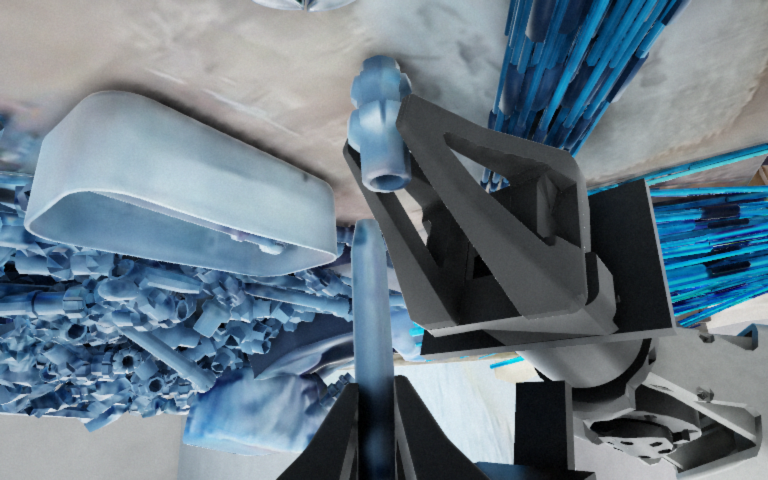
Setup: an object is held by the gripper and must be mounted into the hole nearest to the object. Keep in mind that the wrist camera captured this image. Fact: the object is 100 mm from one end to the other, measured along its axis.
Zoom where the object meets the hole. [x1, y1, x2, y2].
[240, 160, 460, 380]
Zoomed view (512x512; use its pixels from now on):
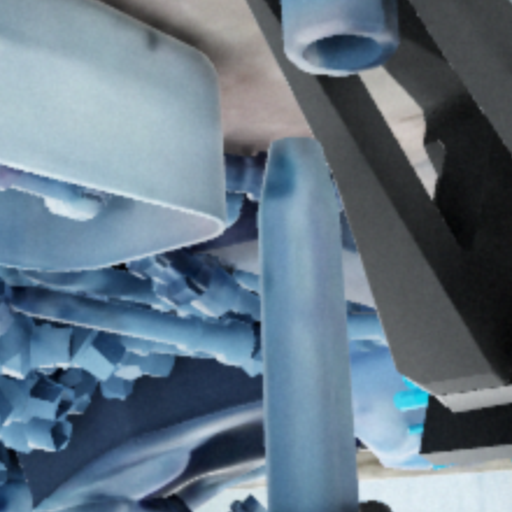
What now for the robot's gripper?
Move the object 7 mm right and 3 mm toward the camera. Then push it straight in.
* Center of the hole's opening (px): [342, 52]
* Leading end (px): [294, 146]
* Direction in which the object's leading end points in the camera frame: [-0.06, -0.94, 0.32]
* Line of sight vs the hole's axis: 64°
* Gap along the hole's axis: 12 mm
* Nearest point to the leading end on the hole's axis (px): [349, 135]
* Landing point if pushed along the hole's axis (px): [289, 64]
